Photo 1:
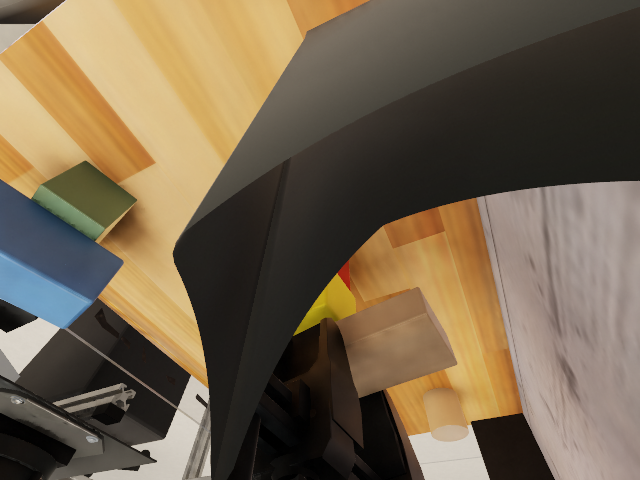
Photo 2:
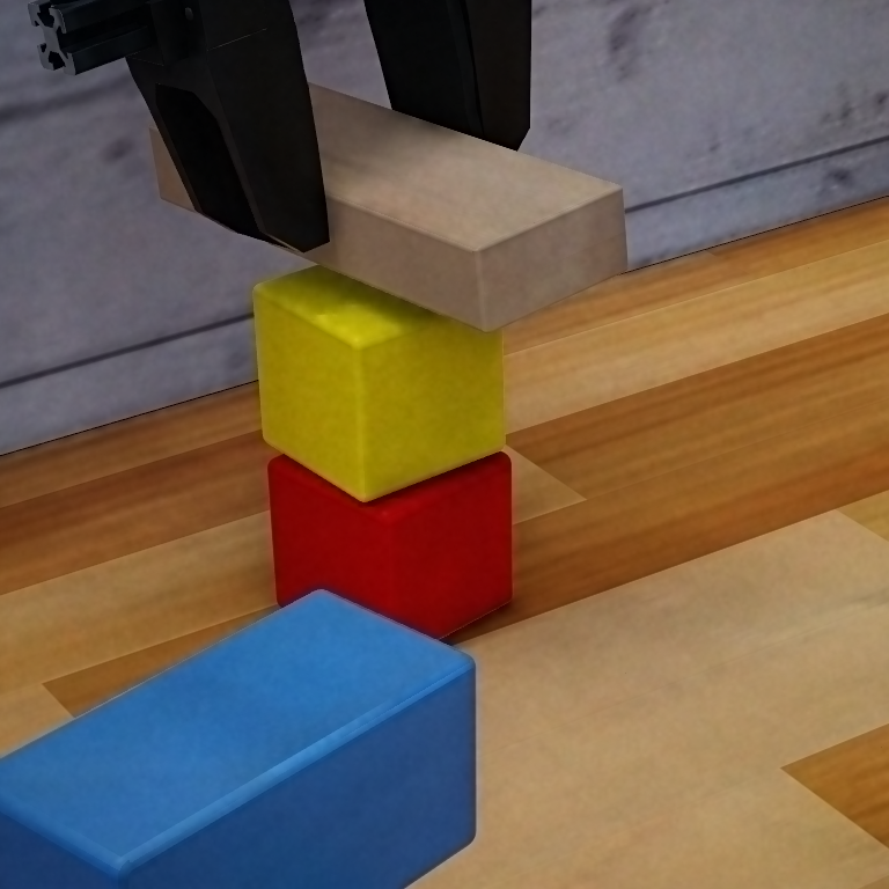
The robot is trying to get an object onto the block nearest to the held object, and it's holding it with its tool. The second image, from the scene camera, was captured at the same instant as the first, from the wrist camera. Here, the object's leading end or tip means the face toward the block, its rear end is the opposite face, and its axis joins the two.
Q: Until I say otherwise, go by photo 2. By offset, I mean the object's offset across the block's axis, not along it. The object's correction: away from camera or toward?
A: Toward the camera.
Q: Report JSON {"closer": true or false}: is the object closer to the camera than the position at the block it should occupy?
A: {"closer": false}
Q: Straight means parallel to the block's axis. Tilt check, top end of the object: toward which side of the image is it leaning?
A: Left
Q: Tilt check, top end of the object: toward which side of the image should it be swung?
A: Right
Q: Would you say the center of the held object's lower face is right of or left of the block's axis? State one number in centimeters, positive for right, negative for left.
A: 0.13
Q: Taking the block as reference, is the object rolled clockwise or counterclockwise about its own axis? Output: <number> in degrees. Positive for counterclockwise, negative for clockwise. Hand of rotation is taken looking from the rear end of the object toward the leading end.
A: 1
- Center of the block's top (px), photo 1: [313, 336]
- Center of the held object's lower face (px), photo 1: [332, 351]
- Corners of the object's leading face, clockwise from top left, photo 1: [229, 366], [418, 285], [447, 334], [268, 400]
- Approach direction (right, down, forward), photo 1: [0.04, -0.57, 0.82]
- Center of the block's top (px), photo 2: [376, 286]
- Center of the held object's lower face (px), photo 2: [381, 233]
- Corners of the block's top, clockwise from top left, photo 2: [247, 283], [394, 235], [506, 289], [356, 342]
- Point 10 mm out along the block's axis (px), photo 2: [373, 229]
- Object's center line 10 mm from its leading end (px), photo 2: [373, 177]
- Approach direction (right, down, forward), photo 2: [0.03, 0.89, 0.46]
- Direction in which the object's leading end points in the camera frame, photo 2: [0.12, 0.88, 0.45]
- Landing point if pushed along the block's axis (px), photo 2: [383, 265]
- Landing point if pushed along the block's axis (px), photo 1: [332, 340]
